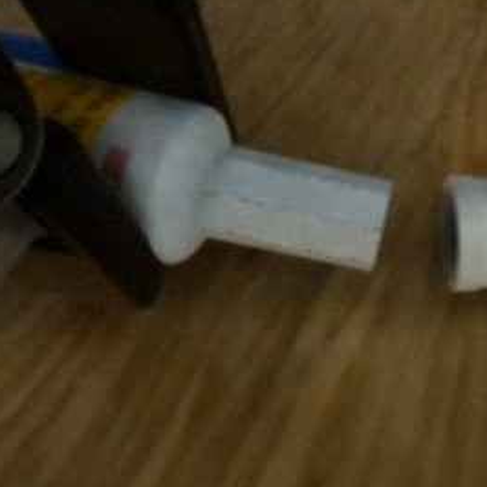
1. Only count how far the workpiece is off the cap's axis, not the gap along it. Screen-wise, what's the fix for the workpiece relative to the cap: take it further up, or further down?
Take it further down on the screen.
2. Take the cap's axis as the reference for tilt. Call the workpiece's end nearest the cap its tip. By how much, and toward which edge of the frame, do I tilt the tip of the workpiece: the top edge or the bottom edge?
14° toward the top edge
